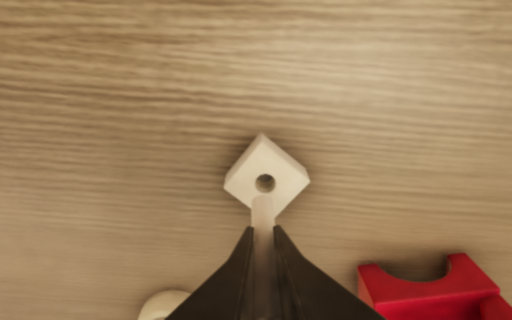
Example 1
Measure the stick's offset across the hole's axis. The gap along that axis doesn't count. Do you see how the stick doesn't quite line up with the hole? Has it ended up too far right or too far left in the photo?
It's ended up too far left.

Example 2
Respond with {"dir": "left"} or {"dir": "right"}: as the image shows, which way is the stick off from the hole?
{"dir": "left"}

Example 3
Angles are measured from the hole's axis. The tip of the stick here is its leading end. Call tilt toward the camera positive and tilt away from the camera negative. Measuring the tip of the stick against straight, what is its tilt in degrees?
+23°

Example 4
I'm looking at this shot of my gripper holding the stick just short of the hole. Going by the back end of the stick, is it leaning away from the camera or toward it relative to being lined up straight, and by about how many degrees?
Away from the camera, 23°

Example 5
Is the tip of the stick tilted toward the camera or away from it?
toward
